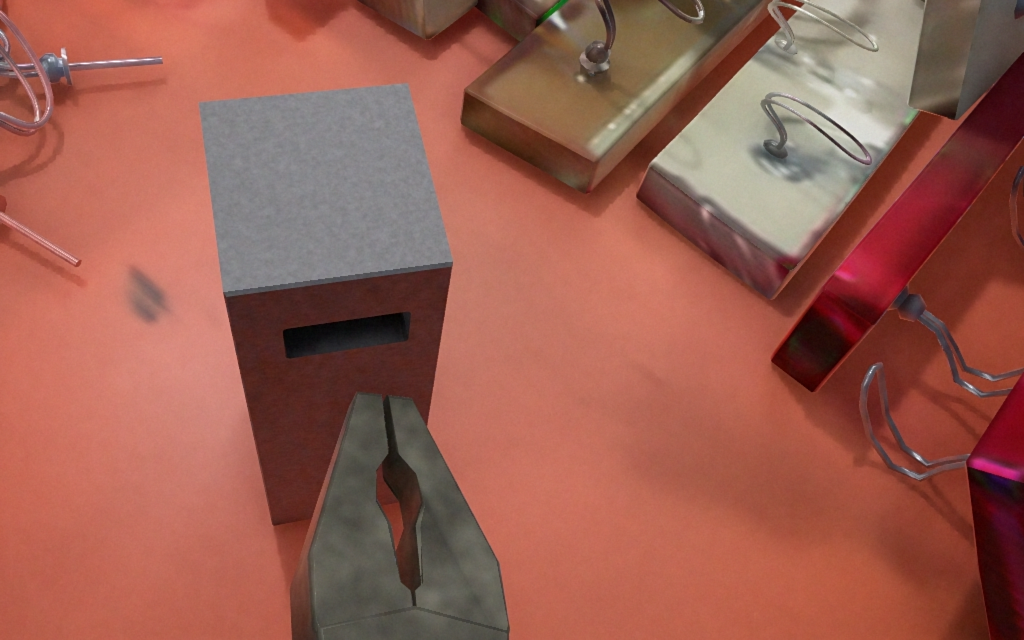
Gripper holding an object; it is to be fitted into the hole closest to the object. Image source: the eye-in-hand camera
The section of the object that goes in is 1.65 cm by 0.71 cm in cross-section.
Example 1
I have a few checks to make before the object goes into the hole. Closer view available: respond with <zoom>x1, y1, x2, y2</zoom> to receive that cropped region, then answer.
<zoom>100, 80, 630, 610</zoom>
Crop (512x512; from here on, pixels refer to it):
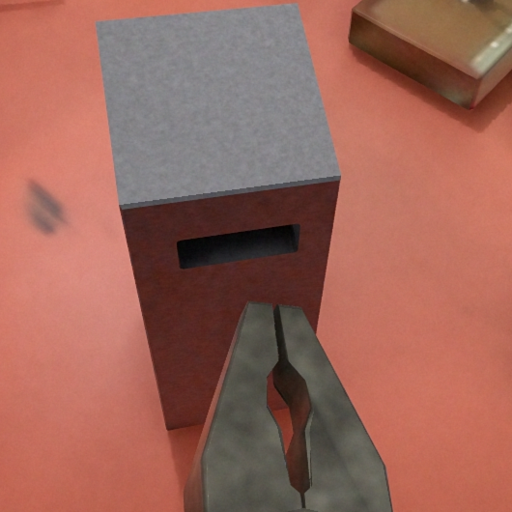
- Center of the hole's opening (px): (239, 246)
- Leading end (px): (270, 311)
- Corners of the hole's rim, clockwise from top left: (176, 240), (300, 223), (297, 251), (179, 269)
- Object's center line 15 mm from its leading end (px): (278, 399)
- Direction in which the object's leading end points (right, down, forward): [-0.16, -0.76, 0.63]
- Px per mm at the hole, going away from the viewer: 3.1
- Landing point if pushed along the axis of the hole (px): (255, 238)

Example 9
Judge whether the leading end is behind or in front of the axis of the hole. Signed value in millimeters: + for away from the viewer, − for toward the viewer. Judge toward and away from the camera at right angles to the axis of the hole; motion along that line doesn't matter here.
-2

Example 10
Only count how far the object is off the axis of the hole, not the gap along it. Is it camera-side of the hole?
Yes.

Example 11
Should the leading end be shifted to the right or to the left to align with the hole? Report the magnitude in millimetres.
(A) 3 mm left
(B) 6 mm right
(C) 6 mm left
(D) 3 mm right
A

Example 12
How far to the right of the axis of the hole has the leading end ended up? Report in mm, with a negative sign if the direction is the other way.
3

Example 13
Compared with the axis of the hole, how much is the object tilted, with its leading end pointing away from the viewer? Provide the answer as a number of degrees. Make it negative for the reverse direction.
11

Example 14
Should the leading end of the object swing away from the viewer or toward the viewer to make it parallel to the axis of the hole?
Toward

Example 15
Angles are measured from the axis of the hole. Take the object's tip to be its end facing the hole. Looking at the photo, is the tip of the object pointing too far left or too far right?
It's pointing too far right.

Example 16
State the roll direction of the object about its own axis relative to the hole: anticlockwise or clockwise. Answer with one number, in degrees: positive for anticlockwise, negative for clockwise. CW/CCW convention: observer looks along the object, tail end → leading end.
-18

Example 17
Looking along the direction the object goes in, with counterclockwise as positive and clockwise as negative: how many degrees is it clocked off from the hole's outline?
-18°
